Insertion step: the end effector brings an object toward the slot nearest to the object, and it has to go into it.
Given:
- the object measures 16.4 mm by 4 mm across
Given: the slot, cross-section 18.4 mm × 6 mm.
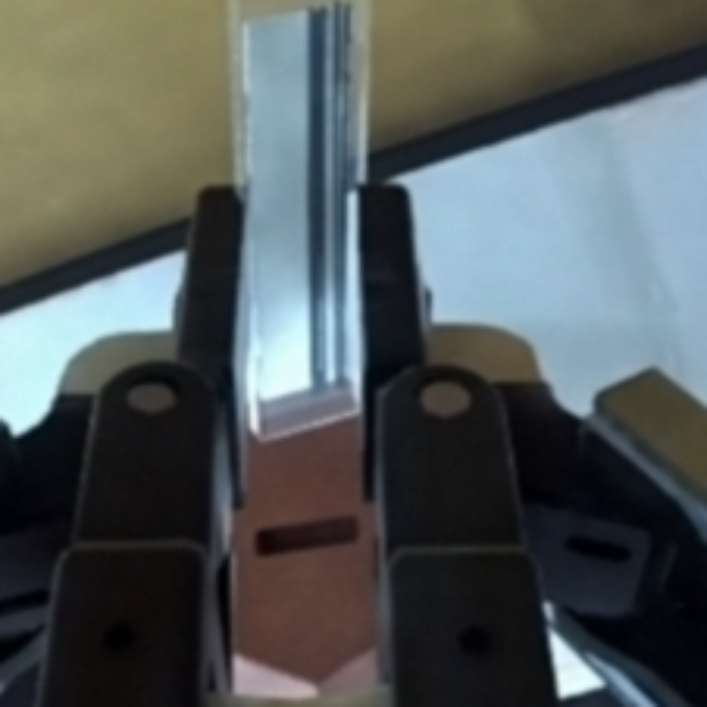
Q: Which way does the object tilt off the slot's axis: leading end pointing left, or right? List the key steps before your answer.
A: Leading end at (306, 420)
50 mm back along its center line: (300, 114)
If it were straight, that would be at (216, 137)
The difference has a component of 87.8 px right
At about 8.37 px/mm, that's 87.8 / 8.37 = 10.5 mm
Its tail end leans asin(10.5 / 50) = 12° that way, so its leading end points left
Final answer: Left
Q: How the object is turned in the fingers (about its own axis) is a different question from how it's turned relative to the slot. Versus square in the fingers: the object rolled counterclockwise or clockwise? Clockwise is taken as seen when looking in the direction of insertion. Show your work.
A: Across its leading end, its midline runs from (254, 435) to (357, 404)
Square in the fingers, that would run from (251, 420) to (362, 419)
So it's rolled about 23° counterclockwise
Final answer: Counterclockwise
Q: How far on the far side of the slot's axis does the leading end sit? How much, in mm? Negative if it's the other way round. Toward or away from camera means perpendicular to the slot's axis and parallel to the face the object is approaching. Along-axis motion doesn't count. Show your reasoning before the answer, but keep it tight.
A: Leading end at (306, 420), slot at (306, 536)
Gap along the axis ≈ 33.3 mm
Pushed straight in, it lands at (350, 549)
Its miss has a component of 27.5 px closer to the camera
Scale that way ≈ 4.62 px/mm
Offset = 27.5 / 4.62 = 6.0 mm
Final answer: -6.0
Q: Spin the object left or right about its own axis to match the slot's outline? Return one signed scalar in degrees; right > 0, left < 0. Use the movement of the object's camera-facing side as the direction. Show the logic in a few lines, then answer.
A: Across its leading end, its midline runs from (254, 435) to (357, 404)
Matched to the slot, that would run from (251, 421) to (362, 418)
So it's rolled about 21° right
Final answer: -21
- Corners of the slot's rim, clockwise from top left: (254, 530), (357, 514), (359, 541), (254, 557)
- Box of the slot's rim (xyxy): [254, 514, 359, 557]
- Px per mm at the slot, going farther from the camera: 4.5
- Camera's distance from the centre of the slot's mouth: 19.2 cm
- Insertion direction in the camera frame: [0.14, 0.74, 0.66]
